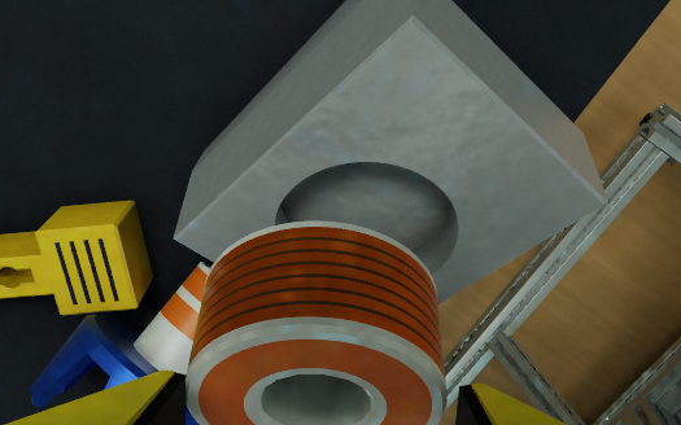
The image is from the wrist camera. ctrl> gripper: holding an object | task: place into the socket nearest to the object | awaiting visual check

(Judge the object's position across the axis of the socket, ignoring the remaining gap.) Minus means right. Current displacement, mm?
9.4 mm
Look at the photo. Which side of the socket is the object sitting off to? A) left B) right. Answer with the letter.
A
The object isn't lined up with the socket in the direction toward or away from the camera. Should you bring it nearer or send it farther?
Farther
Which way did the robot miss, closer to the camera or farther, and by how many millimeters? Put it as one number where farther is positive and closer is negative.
-24.7 mm
